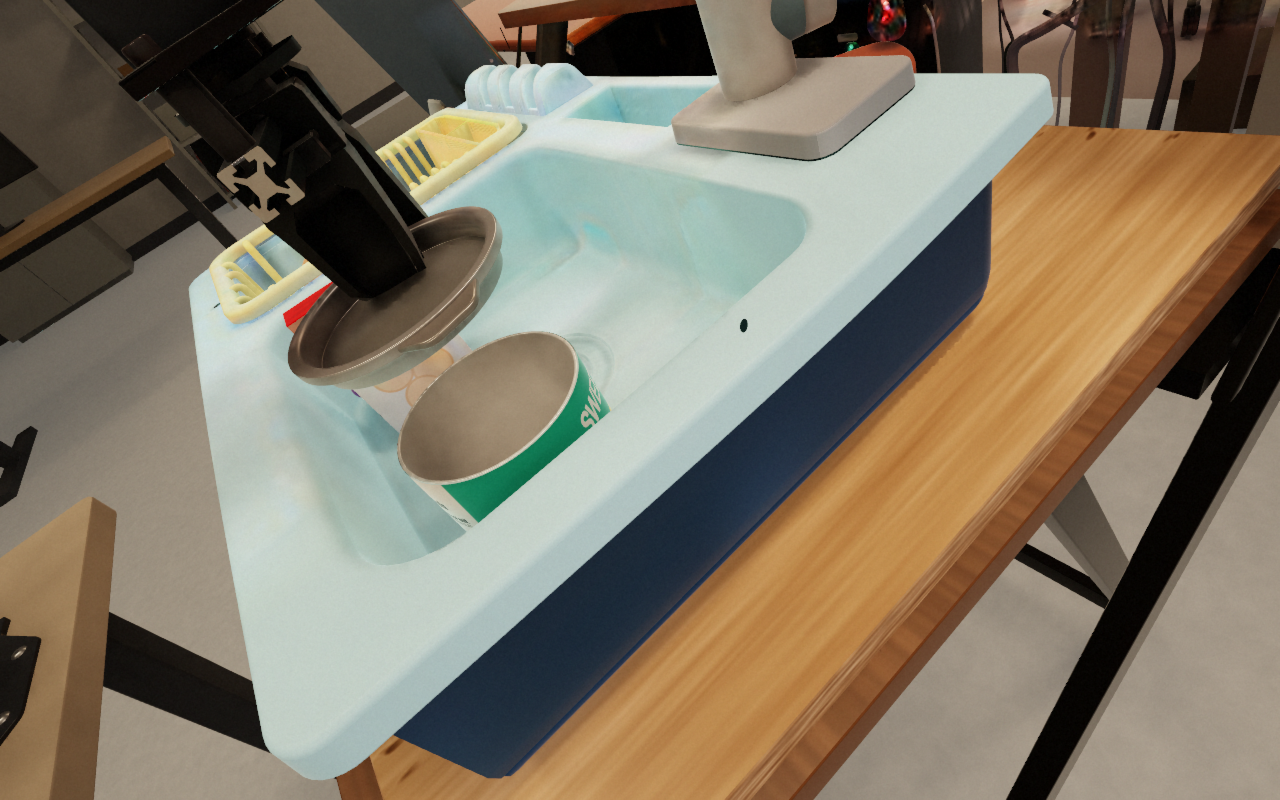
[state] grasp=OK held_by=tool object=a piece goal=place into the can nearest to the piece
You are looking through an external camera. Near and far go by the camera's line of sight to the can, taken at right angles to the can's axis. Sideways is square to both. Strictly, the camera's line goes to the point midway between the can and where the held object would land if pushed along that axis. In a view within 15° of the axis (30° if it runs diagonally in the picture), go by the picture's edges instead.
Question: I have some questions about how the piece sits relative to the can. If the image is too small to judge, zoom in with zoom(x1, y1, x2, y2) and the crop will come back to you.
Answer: zoom(250, 240, 670, 660)
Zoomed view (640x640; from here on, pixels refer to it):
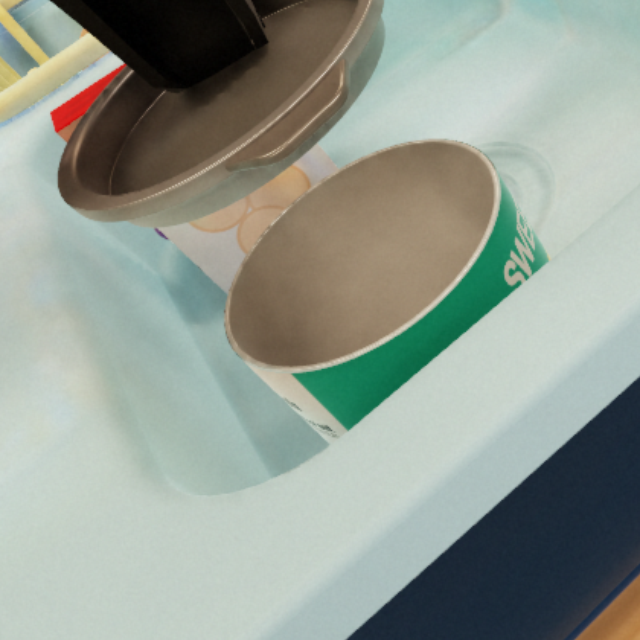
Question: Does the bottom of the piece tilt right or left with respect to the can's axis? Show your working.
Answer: Bottom at (249,106)
10 mm back along its center line: (208,61)
If it were straight, that would be at (211,59)
The difference has a component of 3.7 px left
At about 6.29 px/mm, that's 3.7 / 6.29 = 0.6 mm
Its back end leans asin(0.6 / 10) = 3° that way, so its bottom points right
Answer: right
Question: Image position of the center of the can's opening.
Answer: (359,243)
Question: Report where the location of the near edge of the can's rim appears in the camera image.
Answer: (416,315)
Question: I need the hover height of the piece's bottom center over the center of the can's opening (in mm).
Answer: 34.6 mm
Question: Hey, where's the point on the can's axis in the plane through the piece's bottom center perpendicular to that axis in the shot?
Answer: (250,106)
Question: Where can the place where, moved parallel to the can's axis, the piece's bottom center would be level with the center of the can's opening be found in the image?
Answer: (358,242)
